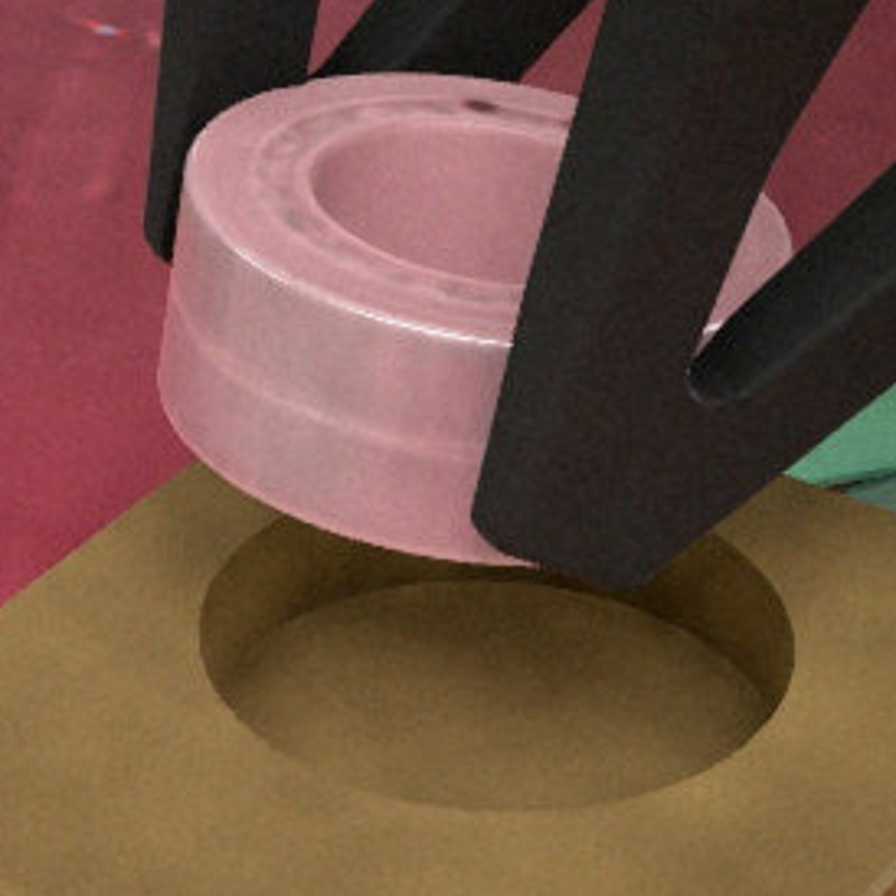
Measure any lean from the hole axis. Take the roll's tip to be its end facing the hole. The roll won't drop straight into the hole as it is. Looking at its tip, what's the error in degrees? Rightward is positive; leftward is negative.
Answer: -7°

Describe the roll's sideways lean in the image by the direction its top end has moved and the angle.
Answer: Right, 7°

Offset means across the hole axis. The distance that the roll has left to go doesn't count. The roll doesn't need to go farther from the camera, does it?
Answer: No, it doesn't.

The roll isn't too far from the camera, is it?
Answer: Yes, it is.

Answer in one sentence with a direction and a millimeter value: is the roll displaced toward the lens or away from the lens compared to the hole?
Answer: It is displaced 1 mm away from the lens.

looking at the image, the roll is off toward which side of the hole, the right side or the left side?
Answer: the left side

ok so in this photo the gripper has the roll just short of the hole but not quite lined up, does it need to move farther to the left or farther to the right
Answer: farther to the right

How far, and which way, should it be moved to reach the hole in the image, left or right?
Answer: 4 mm right

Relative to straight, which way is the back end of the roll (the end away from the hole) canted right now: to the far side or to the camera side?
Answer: Far side

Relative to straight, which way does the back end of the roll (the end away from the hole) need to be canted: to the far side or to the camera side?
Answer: Camera side
